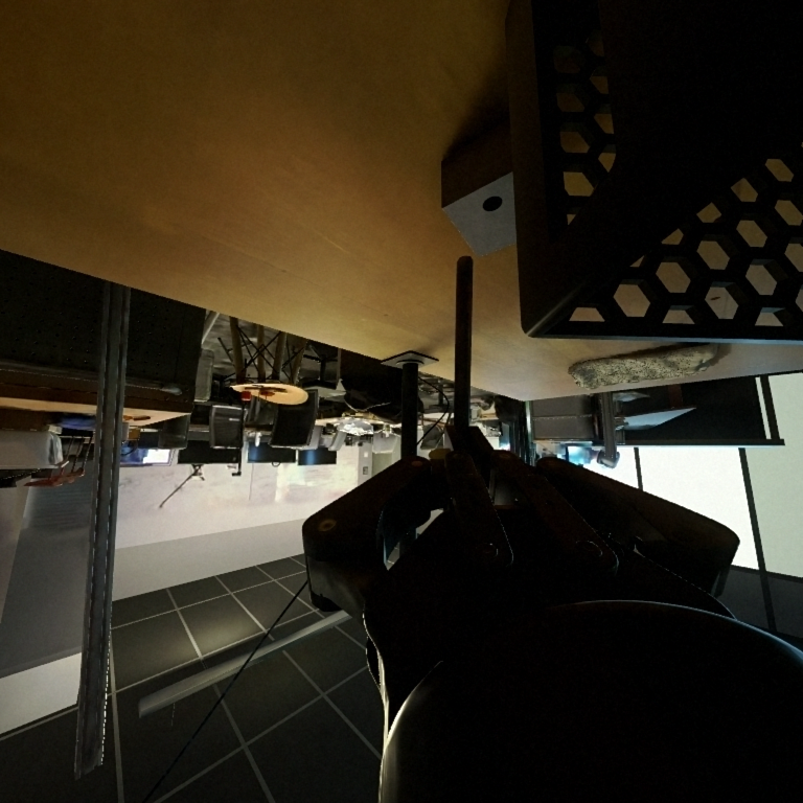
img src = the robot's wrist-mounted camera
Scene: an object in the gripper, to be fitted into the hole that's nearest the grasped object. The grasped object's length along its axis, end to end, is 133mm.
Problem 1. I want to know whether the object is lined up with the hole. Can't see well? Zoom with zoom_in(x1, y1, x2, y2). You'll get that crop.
zoom_in(360, 150, 540, 330)
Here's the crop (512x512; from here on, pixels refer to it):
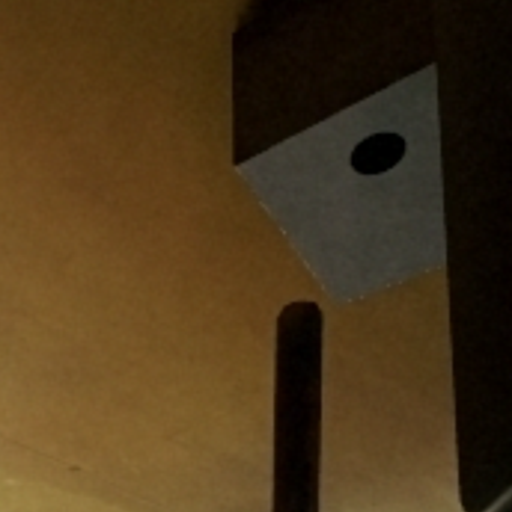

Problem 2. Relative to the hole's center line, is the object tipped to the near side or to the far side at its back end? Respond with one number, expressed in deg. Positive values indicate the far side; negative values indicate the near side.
11

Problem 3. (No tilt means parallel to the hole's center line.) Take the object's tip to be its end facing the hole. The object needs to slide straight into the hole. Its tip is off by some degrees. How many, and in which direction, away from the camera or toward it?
11 degrees, toward the camera.

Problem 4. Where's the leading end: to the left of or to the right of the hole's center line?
left

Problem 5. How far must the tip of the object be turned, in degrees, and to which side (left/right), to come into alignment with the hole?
3 degrees, left

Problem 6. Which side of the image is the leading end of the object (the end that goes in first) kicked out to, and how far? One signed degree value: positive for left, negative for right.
-3°
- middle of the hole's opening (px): (377, 154)
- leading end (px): (299, 307)
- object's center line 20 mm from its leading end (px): (297, 409)
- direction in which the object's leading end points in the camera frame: [0.01, -1.00, -0.04]
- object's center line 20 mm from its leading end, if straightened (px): (301, 400)
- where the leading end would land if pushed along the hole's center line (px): (296, 163)
